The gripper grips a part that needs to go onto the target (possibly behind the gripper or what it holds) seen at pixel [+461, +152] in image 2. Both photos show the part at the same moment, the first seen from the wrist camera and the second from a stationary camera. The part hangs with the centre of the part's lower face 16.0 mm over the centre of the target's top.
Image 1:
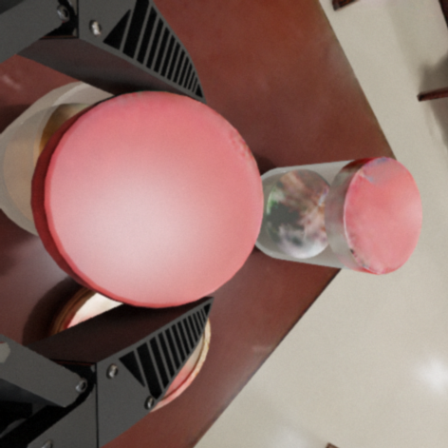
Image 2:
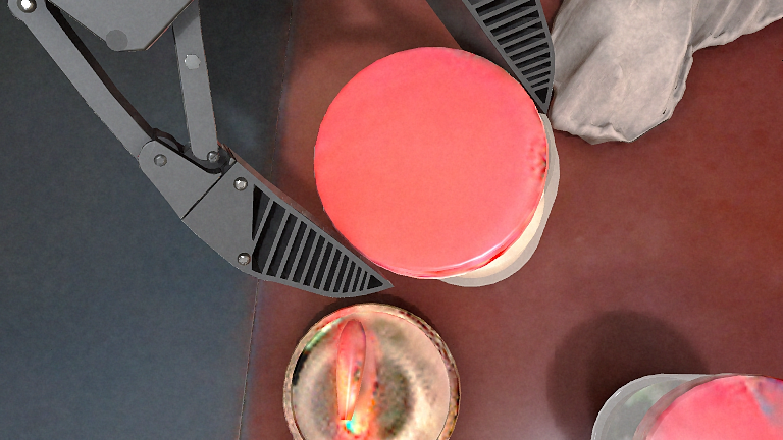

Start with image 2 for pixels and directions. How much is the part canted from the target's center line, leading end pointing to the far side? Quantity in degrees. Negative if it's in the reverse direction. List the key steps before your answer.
If it were straight, the part would be seen about 17° from end-on
It's seen about 16° from end-on
Its tail end leans 17 - 16 = 1° to the near side, so its leading end points to the far side
So: 1
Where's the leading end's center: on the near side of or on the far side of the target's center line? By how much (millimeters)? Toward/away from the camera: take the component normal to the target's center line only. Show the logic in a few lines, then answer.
Image 2: leading end at (431, 168), target at (461, 152)
Image 1: leading end at (154, 200), target at (136, 164)
Let g be the gap along the axis, d the offset away from image 2's camera, and s the offset to the right in image 2
s ≈ -10.9 mm
In image 2 it looks -3.9 mm out along the axis: 0.31 g + 0.95 d + 0.07 s = -3.9
In image 1 it looks 2.2 mm out along the axis: 0.32 g - 0.61 d + 0.73 s = 2.2
Solving: g = 15.7 mm, d = -8.4 mm
So: Near side, 8.4 mm
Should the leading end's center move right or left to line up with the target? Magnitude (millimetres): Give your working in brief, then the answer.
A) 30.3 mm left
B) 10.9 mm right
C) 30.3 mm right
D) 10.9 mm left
Leading end at (431, 168), target at (461, 152)
Gap along the axis ≈ 16.0 mm
Pushed straight on, it lands at (435, 181)
Its miss has a component of 31.3 px left
Scale that way ≈ 2.88 px/mm
Offset = 31.3 / 2.88 = 10.9 mm
So: B
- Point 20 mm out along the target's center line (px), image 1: (156, 161)
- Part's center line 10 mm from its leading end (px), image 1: (166, 200)
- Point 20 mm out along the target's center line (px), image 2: (458, 133)
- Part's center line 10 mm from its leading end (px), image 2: (429, 160)
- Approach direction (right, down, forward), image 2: [0.14, 0.21, 0.97]
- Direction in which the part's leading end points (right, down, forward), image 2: [0.13, 0.19, 0.97]
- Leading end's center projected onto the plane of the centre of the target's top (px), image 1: (139, 200)
